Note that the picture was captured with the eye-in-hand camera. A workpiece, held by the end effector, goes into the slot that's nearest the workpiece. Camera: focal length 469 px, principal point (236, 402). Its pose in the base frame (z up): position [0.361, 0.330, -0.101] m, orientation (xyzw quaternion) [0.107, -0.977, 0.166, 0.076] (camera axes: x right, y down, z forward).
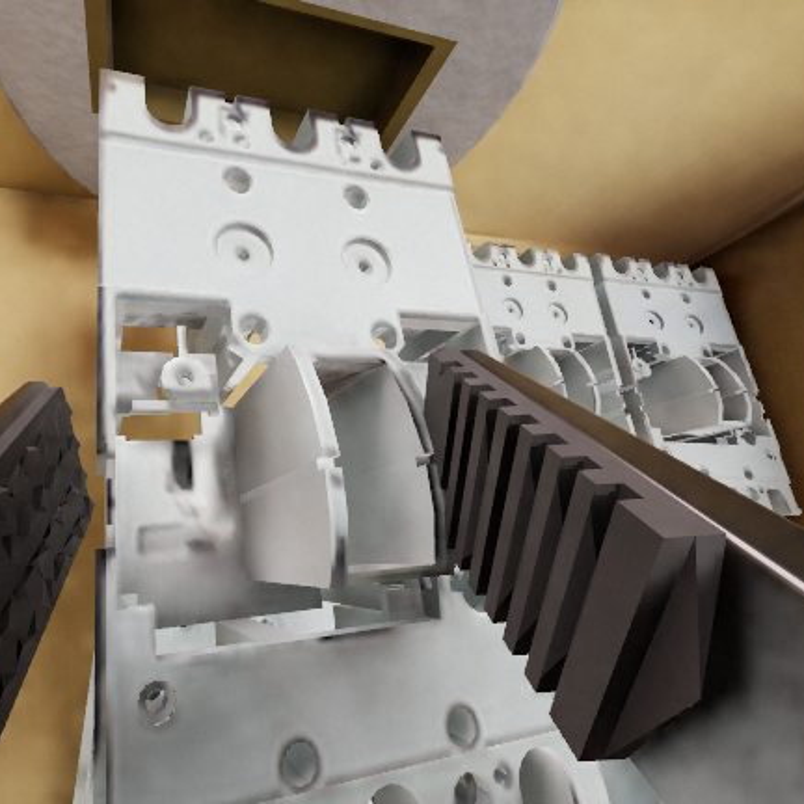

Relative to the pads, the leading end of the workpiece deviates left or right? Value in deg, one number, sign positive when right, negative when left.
-1
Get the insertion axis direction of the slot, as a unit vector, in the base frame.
[0.19, -0.98, 0.00]
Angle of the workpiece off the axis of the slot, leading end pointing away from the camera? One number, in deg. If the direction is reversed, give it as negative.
-1
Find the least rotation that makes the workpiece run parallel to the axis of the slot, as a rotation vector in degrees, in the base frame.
[0, 0, -5]
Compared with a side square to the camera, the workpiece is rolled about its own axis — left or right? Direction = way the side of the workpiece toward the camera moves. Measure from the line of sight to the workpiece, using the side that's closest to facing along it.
Right
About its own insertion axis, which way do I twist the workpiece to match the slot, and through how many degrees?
Counterclockwise, through 3 degrees.
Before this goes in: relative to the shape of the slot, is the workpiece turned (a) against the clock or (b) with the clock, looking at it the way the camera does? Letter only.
b
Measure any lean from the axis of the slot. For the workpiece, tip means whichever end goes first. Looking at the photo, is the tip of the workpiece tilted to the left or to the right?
To the left.
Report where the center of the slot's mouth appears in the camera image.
(261, 79)
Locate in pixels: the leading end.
(262, 166)
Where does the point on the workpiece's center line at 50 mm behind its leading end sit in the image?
(286, 359)
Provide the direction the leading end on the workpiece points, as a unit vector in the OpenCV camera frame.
[-0.08, -0.95, 0.30]
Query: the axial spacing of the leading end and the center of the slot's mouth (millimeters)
27.2 mm
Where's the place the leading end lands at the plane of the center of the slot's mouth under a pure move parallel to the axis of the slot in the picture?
(261, 82)
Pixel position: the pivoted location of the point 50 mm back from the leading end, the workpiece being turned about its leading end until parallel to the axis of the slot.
(267, 359)
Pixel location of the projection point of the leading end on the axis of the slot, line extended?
(263, 163)
